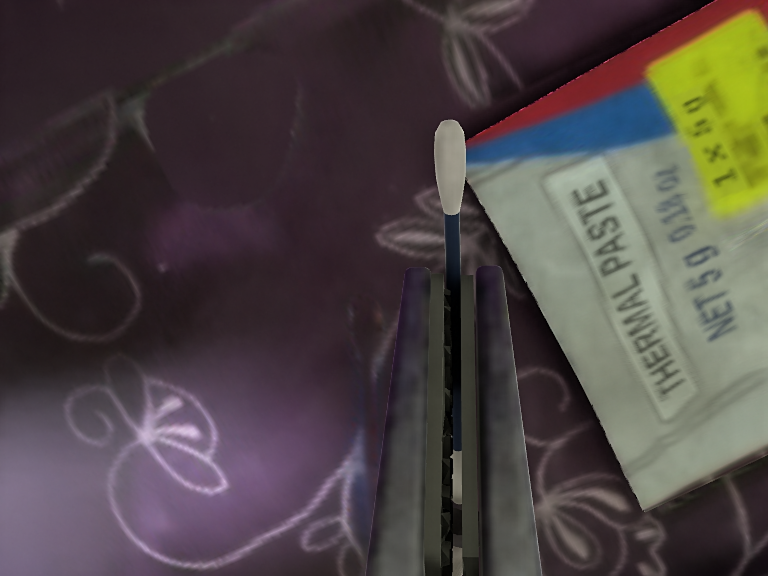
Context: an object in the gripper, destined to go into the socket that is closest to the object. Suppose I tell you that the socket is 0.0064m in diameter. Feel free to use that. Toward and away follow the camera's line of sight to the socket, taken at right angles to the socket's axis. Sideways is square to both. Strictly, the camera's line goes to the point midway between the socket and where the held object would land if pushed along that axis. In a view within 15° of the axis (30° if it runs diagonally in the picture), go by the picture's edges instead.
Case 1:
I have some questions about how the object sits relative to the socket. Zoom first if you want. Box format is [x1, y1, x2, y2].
[400, 356, 620, 576]
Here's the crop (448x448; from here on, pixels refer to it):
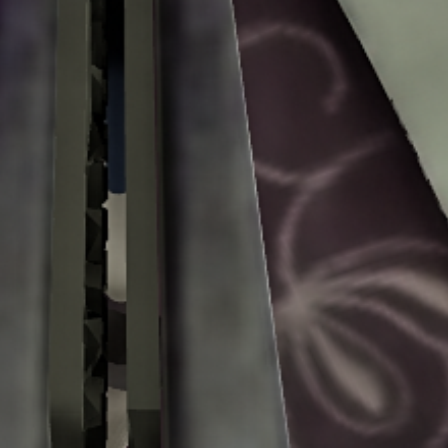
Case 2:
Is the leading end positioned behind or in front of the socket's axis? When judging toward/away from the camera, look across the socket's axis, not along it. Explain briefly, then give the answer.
Leading end at x=121, y=295, socket at x=115, y=336
Gap along the axis ≈ 1.6 mm
Pushed straight in, it lands at x=115, y=306
Its miss has a component of 25.6 px away from the viewer
Scale that way ≈ 7.63 px/mm
Offset = 25.6 / 7.63 = 3.4 mm
Final answer: behind
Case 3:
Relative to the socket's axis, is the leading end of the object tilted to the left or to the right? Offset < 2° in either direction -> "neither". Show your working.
Leading end at x=121, y=295
30 mm back along its center line: x=114, y=60
If it were straight, that would be at x=247, y=75
The difference has a component of 121.0 px to the left
At about 11.86 px/mm, that's 121.0 / 11.86 = 10.2 mm
Its back end leans asin(10.2 / 30) = 20° that way, so its leading end points to the right
Final answer: right
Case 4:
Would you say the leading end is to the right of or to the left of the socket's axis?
left
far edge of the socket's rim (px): x=127, y=315
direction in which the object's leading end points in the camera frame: [0.07, 0.80, 0.59]
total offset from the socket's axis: 3.6 mm
